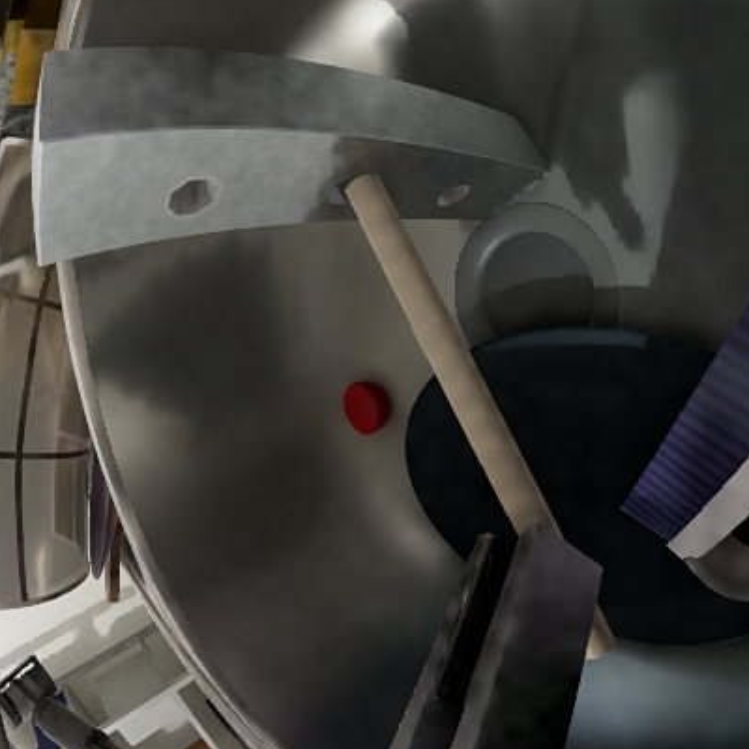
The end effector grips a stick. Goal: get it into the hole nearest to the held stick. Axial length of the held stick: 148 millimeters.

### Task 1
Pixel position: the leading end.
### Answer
[362, 185]
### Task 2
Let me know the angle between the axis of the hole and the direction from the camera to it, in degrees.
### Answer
58
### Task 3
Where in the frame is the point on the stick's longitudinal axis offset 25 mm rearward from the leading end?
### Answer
[396, 254]
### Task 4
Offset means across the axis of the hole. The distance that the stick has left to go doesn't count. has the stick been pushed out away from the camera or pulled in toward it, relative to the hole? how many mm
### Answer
pulled in toward the camera, 7 mm
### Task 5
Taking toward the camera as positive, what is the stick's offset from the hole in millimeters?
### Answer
7 mm
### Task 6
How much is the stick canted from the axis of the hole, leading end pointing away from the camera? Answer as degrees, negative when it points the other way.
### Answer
0
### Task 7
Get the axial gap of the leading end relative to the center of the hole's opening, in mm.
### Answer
5
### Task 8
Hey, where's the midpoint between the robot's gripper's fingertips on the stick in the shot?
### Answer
[539, 554]
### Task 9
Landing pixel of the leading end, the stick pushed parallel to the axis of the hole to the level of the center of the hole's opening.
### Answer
[356, 173]
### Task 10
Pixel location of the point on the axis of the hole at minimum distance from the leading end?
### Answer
[354, 203]
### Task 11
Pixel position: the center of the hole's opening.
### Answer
[348, 190]
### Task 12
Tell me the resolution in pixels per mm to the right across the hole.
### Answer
3.3
